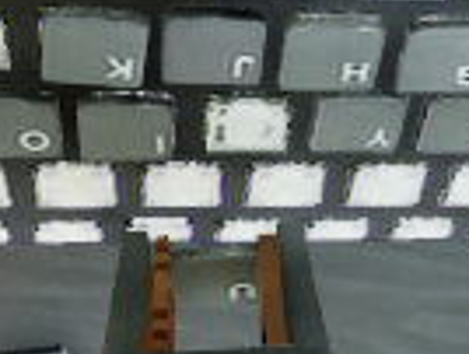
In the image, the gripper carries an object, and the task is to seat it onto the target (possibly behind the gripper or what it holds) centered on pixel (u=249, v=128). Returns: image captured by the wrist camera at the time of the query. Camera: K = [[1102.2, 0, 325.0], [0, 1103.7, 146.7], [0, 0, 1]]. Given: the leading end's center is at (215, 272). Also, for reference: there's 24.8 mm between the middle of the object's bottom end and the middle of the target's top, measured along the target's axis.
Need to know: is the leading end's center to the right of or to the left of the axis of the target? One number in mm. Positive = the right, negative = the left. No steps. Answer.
-6.7
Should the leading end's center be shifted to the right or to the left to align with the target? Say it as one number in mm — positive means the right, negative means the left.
6.7
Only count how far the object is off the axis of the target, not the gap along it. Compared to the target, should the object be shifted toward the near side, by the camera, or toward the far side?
Toward the near side, 4.7 mm.
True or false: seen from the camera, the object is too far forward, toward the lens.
False
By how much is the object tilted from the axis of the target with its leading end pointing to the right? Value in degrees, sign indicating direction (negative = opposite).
0
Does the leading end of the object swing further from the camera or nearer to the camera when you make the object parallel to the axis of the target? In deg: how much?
0°
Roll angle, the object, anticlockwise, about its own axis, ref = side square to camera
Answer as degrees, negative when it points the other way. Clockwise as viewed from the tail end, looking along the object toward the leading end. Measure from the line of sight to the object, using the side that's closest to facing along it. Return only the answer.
0
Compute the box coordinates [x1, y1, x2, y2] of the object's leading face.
[163, 243, 263, 298]
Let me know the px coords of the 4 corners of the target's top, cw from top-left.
(209, 103), (293, 103), (286, 152), (206, 152)
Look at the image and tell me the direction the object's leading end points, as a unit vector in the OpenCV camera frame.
[-0.09, -0.80, 0.60]
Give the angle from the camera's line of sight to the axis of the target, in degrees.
52°
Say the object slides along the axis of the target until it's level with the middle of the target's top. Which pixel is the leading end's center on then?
(210, 147)
